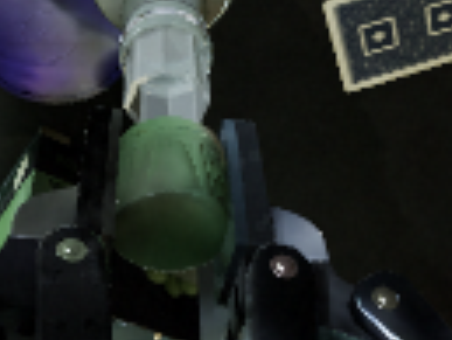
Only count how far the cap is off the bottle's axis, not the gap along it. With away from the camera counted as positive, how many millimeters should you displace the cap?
-4 mm

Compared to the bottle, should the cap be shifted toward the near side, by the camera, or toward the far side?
Toward the near side, 4 mm.

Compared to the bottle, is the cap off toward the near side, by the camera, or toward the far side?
Toward the far side, 4 mm.
